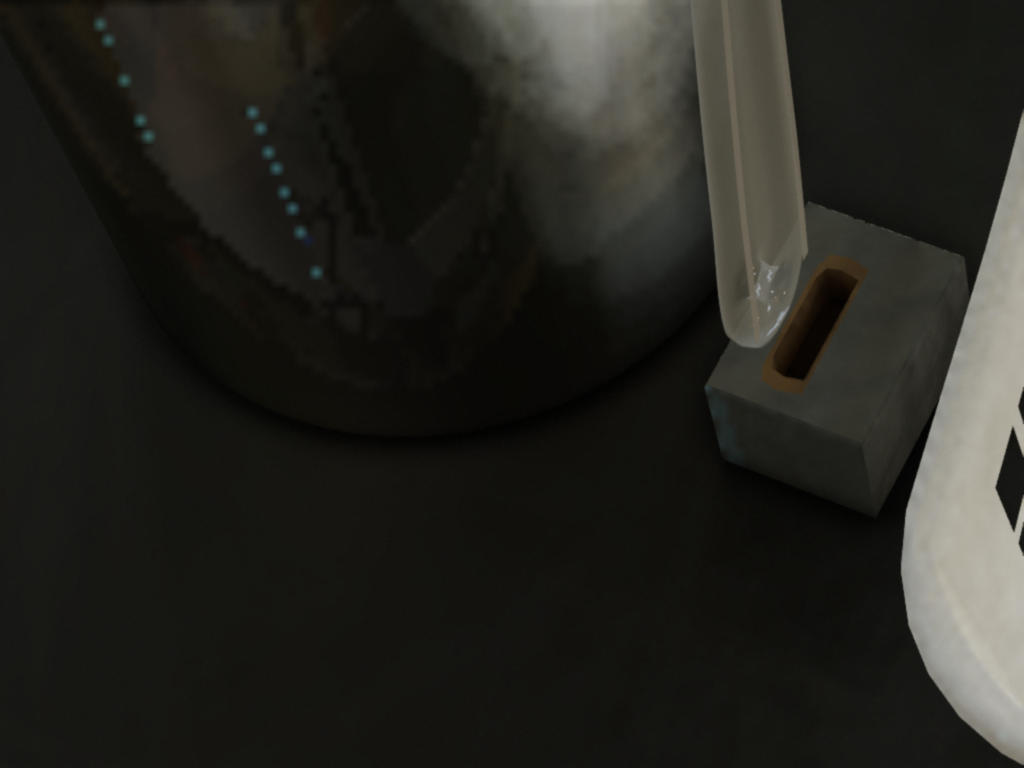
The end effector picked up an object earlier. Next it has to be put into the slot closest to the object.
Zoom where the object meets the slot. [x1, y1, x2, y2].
[404, 0, 1024, 620]
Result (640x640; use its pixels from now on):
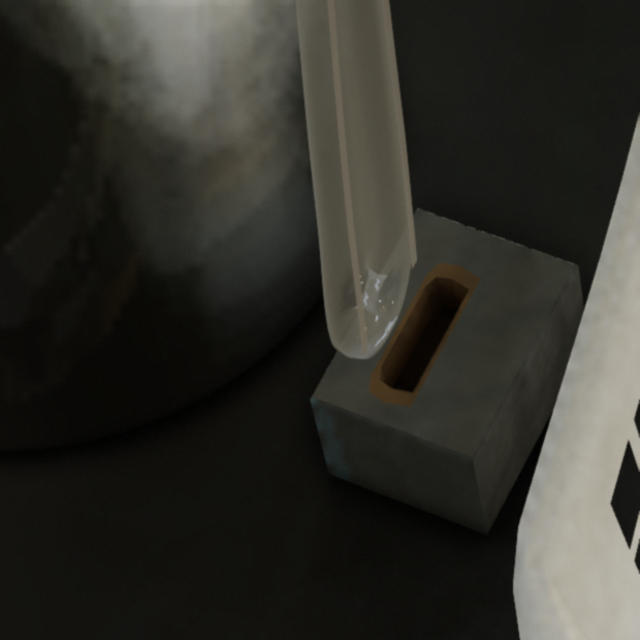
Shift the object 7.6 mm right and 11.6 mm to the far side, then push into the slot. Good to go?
Not yet. Tilt the object's upper end 4 degrees left and 4 degrees to the near side, pivoting on its bottom. Then make that move, and push it straight in.
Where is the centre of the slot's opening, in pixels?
(422, 333)
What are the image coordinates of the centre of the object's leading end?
(376, 334)
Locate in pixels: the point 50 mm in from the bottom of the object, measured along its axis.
(358, 149)
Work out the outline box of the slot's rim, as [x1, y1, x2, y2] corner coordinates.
[380, 277, 466, 391]
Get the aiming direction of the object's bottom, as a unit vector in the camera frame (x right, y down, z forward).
[0.11, 0.56, 0.82]
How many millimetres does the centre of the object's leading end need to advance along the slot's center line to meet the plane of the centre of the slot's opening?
21.9 mm
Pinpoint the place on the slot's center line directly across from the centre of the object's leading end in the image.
(409, 266)
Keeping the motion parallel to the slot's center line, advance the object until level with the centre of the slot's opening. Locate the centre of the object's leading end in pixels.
(390, 399)
